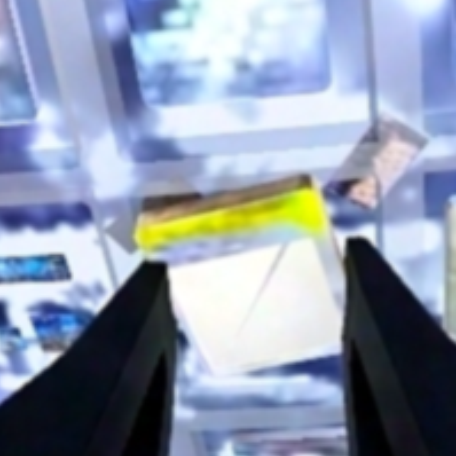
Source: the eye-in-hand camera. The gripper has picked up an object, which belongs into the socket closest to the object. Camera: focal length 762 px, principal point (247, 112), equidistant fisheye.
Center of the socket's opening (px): (270, 310)
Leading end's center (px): (256, 273)
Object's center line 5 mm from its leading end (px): (256, 296)
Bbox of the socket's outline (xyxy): [127, 176, 387, 411]
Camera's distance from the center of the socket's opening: 12.2 cm
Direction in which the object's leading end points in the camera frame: [0.03, -0.50, 0.87]
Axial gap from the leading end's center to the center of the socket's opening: 1.5 mm
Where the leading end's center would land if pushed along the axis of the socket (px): (257, 267)
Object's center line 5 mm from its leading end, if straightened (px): (255, 295)
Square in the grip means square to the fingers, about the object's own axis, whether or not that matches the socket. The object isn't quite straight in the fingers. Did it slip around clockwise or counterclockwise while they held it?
It slipped around counterclockwise, 17 degrees.
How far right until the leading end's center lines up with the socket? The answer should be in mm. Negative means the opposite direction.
2.3
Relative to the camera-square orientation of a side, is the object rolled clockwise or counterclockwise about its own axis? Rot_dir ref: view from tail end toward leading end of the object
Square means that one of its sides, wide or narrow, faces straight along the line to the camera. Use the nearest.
Counterclockwise
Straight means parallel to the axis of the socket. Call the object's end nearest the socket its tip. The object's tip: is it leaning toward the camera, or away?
toward
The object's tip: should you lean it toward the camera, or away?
away
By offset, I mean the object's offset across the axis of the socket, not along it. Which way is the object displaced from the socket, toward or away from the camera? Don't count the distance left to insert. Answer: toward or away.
toward
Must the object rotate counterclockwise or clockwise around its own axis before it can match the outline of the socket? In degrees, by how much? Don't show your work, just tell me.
11 deg clockwise
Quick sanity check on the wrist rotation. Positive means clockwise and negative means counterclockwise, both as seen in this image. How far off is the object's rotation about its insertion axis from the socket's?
-11°
